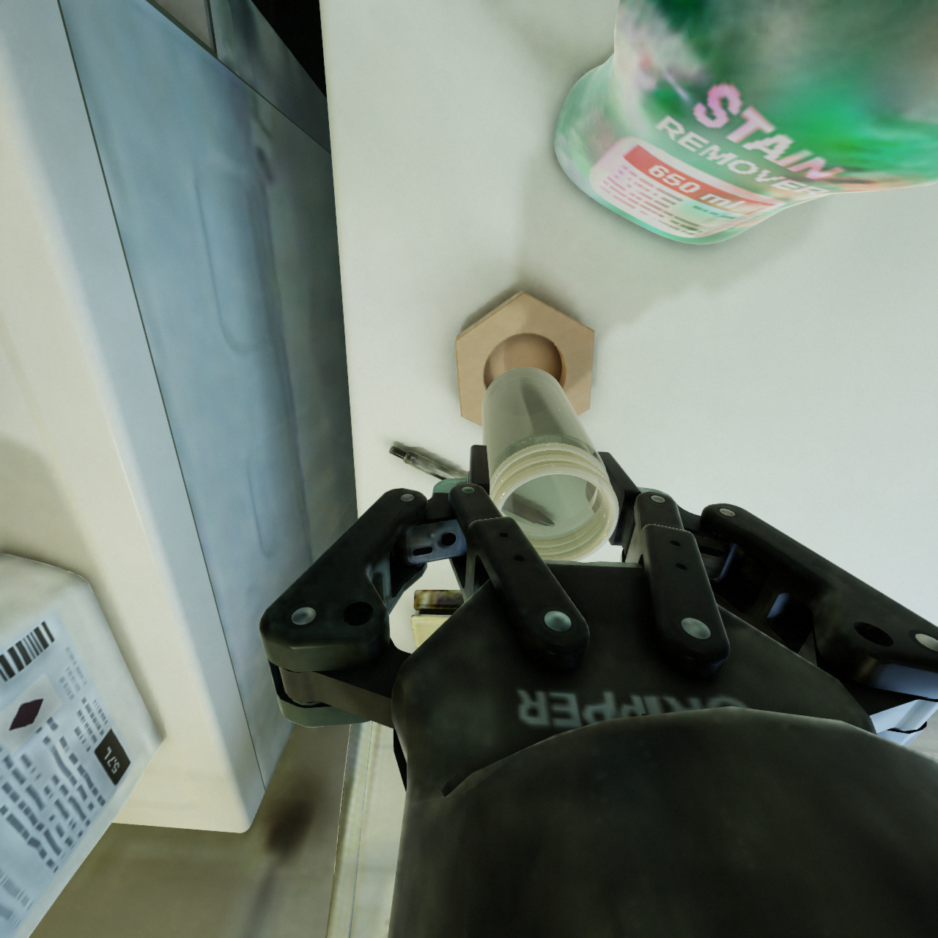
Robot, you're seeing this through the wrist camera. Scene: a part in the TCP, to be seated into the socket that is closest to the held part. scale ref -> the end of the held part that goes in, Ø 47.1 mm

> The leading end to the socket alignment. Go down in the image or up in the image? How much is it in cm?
up, 1.08 cm
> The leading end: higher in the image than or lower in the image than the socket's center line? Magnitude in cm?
lower, 1.08 cm
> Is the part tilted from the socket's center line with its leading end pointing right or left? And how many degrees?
left, 0.8°
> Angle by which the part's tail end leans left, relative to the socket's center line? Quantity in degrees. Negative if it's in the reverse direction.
-0.8
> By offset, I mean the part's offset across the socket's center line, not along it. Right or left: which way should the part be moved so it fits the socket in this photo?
right
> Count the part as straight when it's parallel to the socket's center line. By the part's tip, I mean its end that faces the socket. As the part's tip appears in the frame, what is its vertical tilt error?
Tip tilted up
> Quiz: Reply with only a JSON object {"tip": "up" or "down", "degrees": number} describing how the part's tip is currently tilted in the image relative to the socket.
{"tip": "up", "degrees": 4.7}
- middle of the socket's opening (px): (524, 376)
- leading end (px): (522, 406)
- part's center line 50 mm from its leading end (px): (533, 445)
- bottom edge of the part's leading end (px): (520, 442)
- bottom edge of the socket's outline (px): (522, 415)
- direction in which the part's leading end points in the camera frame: [0.02, -0.50, 0.86]
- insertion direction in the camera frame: [0.03, -0.43, 0.90]
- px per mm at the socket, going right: 1.6
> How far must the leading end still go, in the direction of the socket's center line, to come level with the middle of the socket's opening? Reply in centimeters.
Unclear from nearly end-on: probably 2.50 to 5.10 cm. A look from the side would settle it.
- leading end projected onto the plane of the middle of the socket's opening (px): (518, 393)
